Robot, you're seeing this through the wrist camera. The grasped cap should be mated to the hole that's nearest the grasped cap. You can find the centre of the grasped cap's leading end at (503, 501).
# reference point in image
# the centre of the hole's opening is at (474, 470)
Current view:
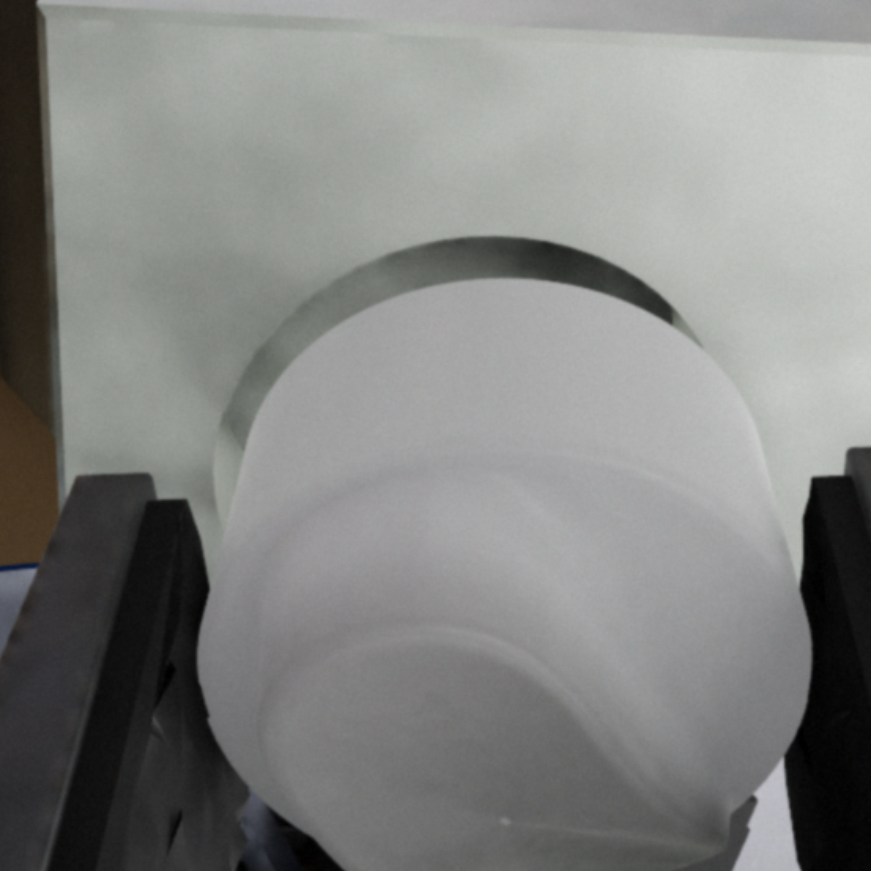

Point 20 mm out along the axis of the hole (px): (519, 660)
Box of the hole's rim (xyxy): [213, 235, 724, 671]
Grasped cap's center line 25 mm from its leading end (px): (505, 832)
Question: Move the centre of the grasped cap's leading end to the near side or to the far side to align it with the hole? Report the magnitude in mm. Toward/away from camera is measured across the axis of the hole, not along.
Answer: Far side, 5.0 mm
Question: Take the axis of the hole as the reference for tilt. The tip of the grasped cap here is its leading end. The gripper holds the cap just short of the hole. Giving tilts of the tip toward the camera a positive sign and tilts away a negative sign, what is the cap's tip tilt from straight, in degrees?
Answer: +3°
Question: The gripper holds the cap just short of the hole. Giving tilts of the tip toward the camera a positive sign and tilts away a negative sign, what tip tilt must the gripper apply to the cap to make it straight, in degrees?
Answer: -3°
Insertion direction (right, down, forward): [-0.14, -0.50, 0.85]
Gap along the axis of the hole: 11.3 mm
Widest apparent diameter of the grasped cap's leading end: 523 px
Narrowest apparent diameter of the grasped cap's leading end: 407 px
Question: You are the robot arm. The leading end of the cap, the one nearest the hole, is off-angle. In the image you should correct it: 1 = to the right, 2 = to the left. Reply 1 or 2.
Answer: 2
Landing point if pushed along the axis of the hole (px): (478, 405)
